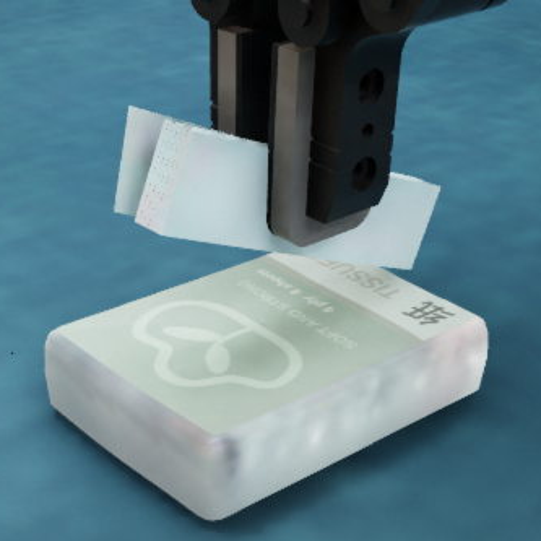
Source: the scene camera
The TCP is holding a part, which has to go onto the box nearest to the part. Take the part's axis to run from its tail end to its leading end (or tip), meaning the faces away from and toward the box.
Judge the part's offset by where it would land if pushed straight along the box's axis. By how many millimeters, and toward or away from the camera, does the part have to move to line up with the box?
2 mm toward the camera.
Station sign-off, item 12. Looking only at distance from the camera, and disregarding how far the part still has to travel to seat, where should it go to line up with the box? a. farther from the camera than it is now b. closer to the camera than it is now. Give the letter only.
b
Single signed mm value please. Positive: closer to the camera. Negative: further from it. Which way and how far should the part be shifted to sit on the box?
2
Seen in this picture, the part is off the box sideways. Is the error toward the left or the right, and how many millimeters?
Toward the right, 1 mm
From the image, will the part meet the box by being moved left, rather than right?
Yes
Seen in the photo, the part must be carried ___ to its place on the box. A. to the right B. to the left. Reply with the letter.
B
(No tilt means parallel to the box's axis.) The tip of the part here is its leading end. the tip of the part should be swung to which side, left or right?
right
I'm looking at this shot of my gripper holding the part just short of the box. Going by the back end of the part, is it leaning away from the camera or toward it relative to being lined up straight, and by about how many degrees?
Away from the camera, 16°
